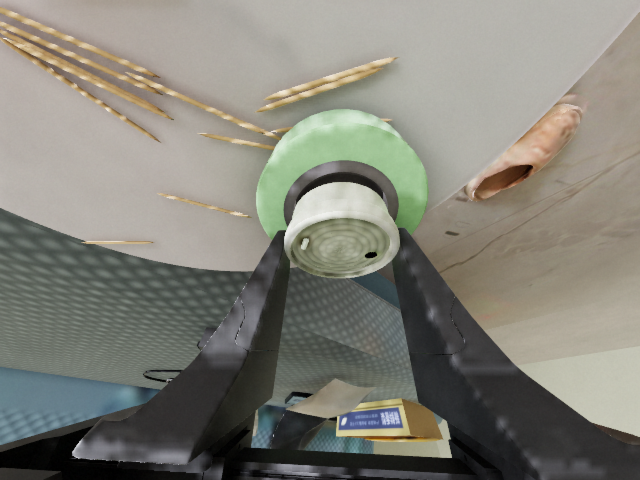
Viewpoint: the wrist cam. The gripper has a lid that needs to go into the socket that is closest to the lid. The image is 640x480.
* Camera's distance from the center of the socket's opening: 11.2 cm
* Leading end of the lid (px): (339, 220)
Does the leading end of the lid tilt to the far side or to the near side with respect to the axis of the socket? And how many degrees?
8 degrees to the near side
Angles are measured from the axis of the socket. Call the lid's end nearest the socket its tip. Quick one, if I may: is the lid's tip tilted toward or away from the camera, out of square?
Toward
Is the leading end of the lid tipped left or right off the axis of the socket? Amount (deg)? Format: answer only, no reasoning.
1 degree right
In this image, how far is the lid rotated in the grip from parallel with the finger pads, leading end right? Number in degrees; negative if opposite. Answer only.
0
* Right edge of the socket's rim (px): (387, 212)
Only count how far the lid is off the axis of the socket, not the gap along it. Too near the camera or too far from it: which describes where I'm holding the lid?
Too near the camera.
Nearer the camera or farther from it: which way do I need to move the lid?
Farther from it.
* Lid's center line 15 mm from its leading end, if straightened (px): (340, 241)
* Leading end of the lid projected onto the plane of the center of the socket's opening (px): (338, 210)
